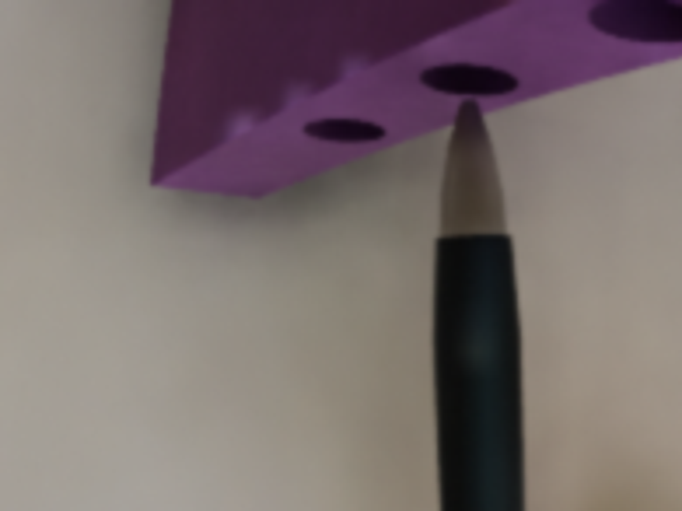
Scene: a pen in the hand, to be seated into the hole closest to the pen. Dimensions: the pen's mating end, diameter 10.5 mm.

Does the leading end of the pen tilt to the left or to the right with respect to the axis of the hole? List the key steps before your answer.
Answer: Leading end at (468, 99)
50 mm back along its center line: (482, 495)
If it were straight, that would be at (437, 500)
The difference has a component of 45.7 px to the right
At about 8.22 px/mm, that's 45.7 / 8.22 = 5.6 mm
Its rear end leans asin(5.6 / 50) = 6° that way, so its leading end points to the left
Final answer: Left
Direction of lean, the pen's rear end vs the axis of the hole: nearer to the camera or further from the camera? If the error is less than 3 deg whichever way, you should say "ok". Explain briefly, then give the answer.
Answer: If it were straight, the pen would be seen about 71° from end-on
It's seen about 79° from end-on
Its rear end leans 79 - 71 = 8° further from the camera, so its leading end points nearer to the camera
Final answer: Further
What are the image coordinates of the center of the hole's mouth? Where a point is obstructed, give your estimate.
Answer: (468, 80)
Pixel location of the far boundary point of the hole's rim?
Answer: (467, 95)
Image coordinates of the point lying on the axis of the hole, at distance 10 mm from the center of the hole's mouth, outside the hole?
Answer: (462, 153)
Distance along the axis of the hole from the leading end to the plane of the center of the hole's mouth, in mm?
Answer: 3.7 mm
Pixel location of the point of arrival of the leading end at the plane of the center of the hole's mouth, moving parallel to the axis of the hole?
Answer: (471, 72)
